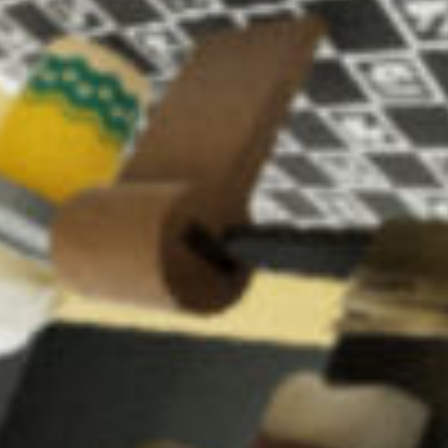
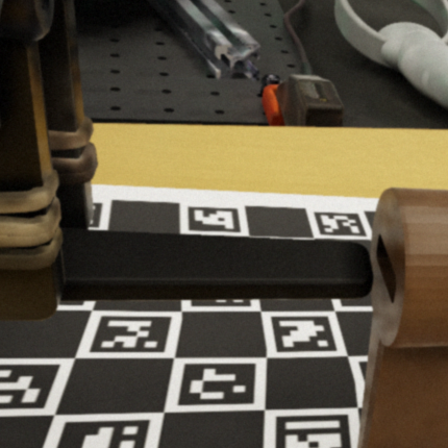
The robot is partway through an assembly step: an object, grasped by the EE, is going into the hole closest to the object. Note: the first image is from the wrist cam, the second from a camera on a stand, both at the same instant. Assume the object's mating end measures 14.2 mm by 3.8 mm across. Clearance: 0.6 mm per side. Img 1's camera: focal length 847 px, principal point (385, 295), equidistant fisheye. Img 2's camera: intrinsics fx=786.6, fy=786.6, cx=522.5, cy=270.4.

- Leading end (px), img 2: (371, 269)
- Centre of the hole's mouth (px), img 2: (385, 267)
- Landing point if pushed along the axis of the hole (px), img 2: (379, 269)
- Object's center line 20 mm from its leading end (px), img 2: (247, 266)
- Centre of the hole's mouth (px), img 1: (210, 249)

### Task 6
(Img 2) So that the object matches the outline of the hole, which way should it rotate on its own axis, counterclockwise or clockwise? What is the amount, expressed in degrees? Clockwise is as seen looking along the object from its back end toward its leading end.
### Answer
4° counterclockwise
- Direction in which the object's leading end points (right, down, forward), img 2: [0.92, 0.02, 0.39]
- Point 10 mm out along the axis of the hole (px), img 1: (245, 252)
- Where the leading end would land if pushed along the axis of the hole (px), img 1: (229, 247)
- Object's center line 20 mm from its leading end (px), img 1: (308, 254)

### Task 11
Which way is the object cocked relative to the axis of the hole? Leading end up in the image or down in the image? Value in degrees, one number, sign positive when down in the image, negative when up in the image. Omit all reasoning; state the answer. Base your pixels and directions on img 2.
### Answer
1

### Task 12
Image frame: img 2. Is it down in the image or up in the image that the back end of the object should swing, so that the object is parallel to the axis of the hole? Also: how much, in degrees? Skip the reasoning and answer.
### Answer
1° down
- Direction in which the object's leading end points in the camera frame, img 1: [-0.79, -0.10, 0.61]
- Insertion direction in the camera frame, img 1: [-0.79, -0.08, 0.61]

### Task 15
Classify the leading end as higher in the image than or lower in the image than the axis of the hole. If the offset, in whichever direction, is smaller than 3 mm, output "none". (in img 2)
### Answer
none

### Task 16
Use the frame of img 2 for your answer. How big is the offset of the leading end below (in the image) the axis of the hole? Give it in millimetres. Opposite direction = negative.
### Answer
0.3

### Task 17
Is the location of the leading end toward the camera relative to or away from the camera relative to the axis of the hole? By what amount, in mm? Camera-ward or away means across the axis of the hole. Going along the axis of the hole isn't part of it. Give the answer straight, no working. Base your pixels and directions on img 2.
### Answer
4.9 mm away
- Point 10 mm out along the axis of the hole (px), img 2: (324, 267)
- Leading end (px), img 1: (234, 247)
